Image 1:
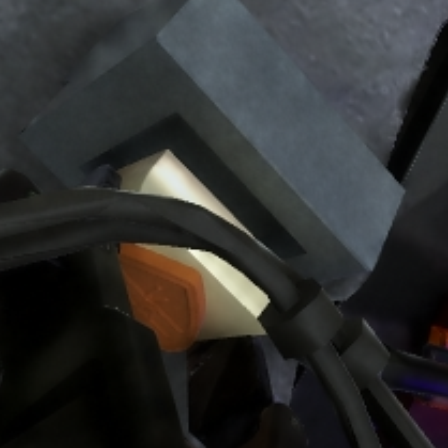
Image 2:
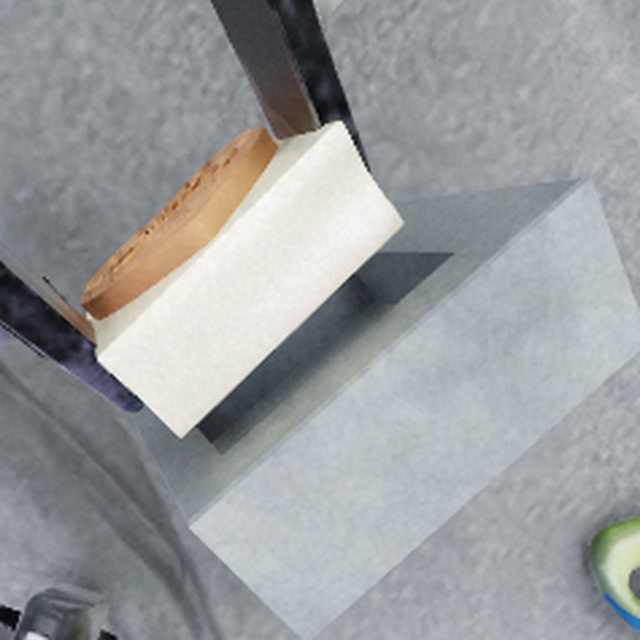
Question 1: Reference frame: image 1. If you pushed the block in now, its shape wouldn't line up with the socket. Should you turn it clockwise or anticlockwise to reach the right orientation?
Turn it anticlockwise.
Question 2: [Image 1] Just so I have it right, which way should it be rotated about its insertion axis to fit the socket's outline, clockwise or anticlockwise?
Anticlockwise
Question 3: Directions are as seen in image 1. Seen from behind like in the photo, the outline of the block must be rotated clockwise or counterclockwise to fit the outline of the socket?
counterclockwise
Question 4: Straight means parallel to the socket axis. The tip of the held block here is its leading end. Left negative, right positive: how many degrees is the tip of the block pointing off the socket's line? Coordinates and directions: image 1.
-4.0°
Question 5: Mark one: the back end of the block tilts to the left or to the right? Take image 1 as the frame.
right
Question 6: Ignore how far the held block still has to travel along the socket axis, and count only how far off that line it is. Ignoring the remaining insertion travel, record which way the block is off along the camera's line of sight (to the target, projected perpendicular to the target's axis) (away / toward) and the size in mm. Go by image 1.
Away, 3.7 mm
